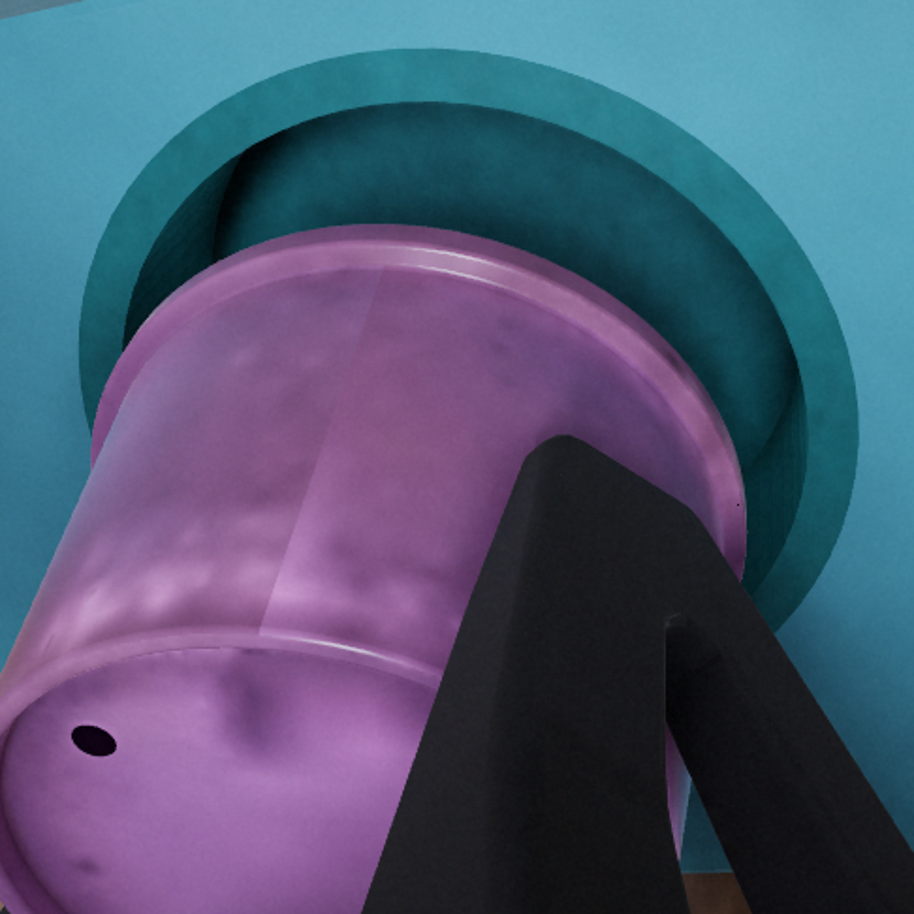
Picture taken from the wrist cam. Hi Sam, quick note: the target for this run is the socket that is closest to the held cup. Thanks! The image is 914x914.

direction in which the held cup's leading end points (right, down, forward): [0.14, -0.58, 0.80]
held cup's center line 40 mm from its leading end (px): (311, 880)

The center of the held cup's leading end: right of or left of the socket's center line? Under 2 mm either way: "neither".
neither

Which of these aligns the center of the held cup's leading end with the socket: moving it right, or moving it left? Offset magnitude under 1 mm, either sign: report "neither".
neither
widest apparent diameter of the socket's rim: 699 px
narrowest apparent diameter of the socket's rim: 582 px
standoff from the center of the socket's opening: 5.0 mm
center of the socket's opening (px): (452, 441)
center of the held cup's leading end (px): (417, 512)

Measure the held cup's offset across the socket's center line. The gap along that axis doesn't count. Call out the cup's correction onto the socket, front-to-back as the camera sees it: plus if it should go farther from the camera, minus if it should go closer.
-5.5 mm
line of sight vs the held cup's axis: 41 deg

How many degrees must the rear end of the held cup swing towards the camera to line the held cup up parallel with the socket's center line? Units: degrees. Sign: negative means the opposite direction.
3

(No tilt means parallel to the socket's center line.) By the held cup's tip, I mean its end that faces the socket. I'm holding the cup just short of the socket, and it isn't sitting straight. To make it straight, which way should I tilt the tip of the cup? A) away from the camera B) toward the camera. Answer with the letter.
A
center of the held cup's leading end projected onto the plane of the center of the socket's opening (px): (429, 482)
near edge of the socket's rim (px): (573, 130)
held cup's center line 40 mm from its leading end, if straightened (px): (285, 848)
